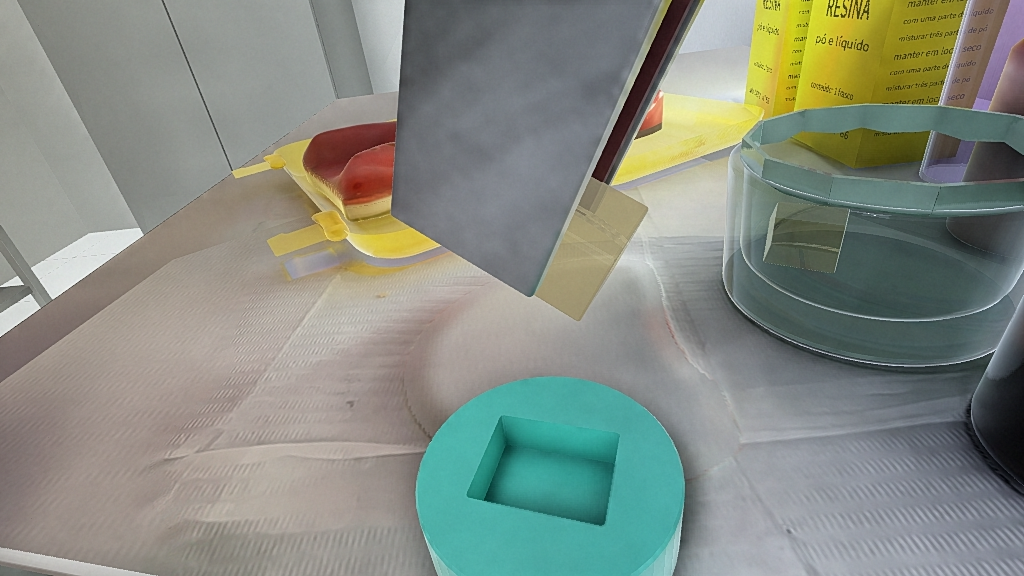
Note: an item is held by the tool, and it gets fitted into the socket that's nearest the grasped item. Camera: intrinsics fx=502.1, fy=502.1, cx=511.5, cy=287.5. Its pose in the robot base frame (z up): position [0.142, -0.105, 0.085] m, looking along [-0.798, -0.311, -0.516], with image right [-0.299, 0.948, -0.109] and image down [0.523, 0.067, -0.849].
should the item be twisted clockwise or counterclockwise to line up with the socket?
counterclockwise
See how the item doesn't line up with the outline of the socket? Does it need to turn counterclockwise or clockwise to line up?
counterclockwise
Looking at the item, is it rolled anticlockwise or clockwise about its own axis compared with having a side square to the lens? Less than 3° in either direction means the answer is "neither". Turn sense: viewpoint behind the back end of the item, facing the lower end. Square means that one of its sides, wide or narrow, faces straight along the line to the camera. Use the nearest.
Clockwise
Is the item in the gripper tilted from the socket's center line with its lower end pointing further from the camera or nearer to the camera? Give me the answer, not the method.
Further
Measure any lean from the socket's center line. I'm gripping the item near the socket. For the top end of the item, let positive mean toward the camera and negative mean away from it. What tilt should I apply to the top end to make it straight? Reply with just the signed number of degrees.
-17
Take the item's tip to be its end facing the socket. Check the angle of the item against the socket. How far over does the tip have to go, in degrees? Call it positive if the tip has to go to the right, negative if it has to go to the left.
+21°
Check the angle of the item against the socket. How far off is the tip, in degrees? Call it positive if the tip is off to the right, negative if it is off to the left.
-21°
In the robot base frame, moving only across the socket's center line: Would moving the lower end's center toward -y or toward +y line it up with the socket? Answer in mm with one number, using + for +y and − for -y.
2.0
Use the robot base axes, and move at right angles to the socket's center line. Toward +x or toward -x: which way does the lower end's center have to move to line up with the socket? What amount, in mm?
+x, 16.4 mm
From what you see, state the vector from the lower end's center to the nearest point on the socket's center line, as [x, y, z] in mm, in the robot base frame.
[16.4, 2.0, 0.0]
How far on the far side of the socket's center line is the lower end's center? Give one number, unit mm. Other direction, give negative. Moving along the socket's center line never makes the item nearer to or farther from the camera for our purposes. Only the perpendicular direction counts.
16.2
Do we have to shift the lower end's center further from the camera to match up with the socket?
No
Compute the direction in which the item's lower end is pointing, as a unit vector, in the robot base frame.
[-0.15, -0.42, -0.89]
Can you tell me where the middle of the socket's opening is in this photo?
(546, 463)
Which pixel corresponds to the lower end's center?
(544, 262)
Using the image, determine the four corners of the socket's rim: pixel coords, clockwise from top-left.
(500, 414), (620, 433), (604, 526), (465, 496)
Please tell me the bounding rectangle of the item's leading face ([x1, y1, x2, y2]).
[468, 210, 614, 323]
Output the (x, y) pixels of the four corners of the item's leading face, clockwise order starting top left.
(468, 256), (516, 210), (614, 267), (578, 323)
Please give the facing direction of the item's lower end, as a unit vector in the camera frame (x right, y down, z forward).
[-0.26, 0.65, 0.71]
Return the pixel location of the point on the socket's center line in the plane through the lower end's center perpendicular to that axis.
(530, 319)
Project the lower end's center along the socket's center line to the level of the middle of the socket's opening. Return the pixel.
(556, 396)
